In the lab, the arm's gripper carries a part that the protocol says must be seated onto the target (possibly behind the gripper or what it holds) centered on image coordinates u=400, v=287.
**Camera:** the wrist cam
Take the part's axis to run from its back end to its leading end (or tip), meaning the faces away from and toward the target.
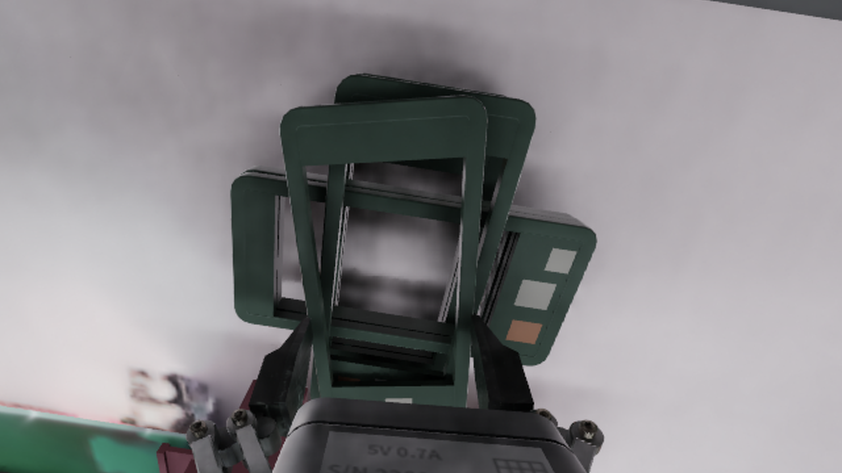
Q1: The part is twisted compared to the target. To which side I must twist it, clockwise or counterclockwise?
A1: Clockwise

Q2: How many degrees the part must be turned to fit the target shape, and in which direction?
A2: 11° clockwise

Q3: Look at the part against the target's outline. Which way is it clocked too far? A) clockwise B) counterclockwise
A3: B

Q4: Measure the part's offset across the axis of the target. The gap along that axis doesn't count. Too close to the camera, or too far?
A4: Too far.

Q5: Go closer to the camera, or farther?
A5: Closer.

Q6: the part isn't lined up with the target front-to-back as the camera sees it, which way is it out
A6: back, away from the camera

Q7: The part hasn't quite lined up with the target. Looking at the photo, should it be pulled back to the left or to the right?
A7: It should be pulled back to the right.

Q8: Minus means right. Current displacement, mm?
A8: 5.4 mm

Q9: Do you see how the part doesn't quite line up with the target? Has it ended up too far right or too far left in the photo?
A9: It's ended up too far left.
